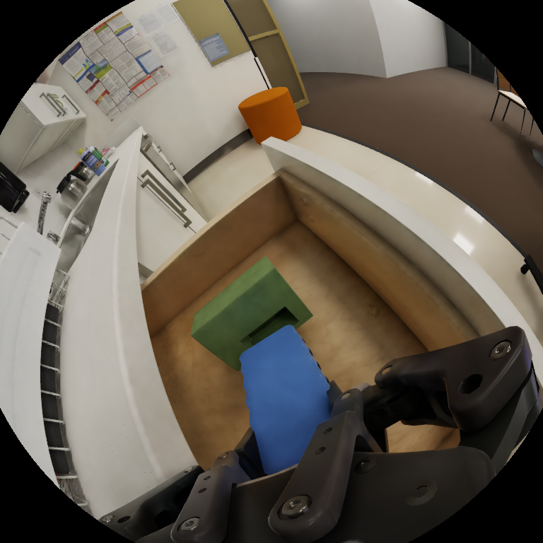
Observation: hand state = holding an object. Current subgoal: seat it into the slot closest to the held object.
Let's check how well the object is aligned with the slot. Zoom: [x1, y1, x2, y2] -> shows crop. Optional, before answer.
[170, 270, 370, 470]
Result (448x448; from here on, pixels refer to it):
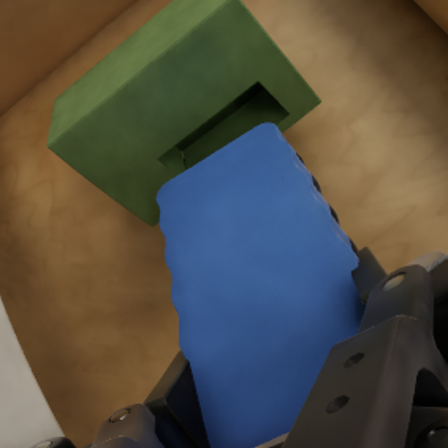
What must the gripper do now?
Roll the object 5.8° anticlockwise, as seen from its back end. Move the object 3.6 mm to the right. Then push it straight in.
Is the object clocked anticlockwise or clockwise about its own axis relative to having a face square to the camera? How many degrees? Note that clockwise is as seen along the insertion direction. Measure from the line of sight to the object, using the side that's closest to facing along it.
anticlockwise, 16.6°
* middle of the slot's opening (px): [223, 137]
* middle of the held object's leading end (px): [227, 170]
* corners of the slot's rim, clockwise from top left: [156, 159], [259, 79], [290, 114], [191, 188]
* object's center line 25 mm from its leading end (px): [242, 214]
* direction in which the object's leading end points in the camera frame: [-0.21, -0.29, 0.93]
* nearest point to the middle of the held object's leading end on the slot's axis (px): [236, 168]
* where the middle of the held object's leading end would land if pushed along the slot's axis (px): [215, 139]
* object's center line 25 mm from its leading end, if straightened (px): [244, 215]
